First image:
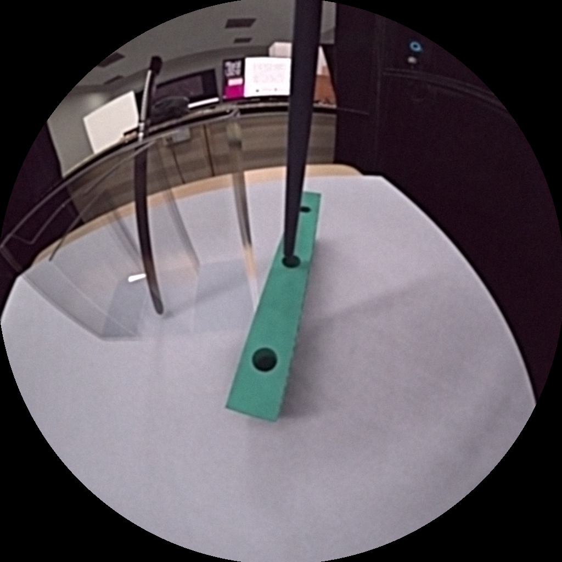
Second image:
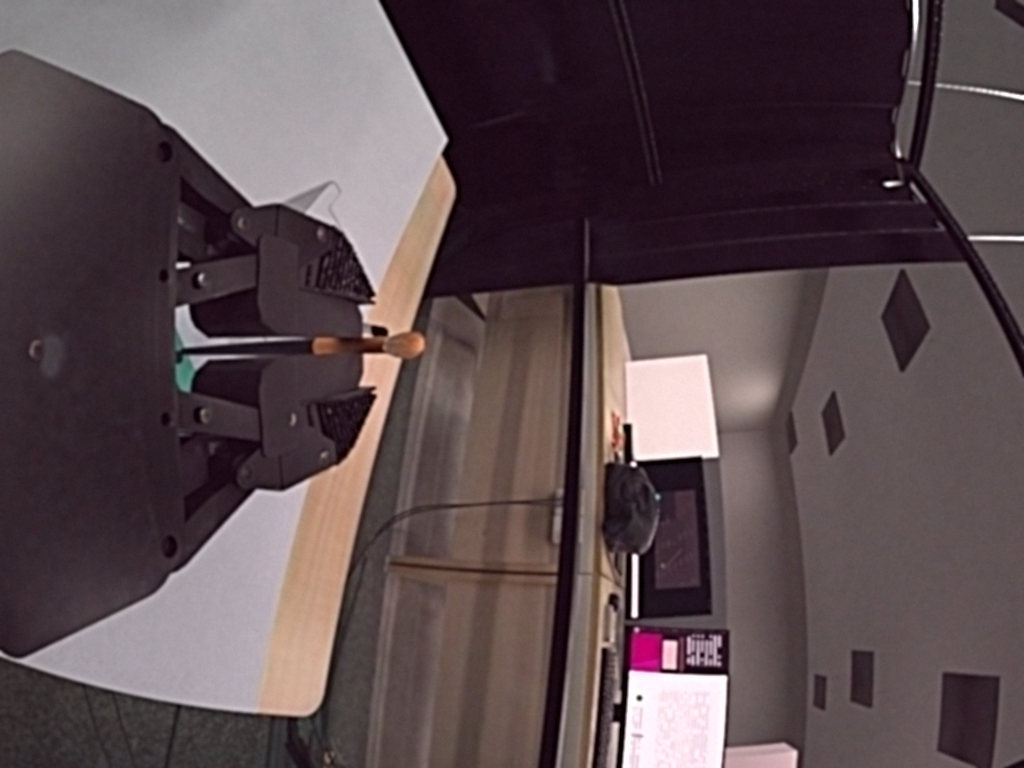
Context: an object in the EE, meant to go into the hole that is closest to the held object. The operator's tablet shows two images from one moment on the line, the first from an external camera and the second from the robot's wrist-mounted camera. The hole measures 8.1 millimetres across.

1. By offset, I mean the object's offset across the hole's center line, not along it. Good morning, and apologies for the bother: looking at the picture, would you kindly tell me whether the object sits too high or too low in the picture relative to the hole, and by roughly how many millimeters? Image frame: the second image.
Too high, by 3 mm
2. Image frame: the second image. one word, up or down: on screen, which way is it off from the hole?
up
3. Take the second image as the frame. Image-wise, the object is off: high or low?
High
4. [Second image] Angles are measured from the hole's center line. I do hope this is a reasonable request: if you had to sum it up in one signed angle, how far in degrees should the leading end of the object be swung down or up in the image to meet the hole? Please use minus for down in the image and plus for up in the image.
-6°
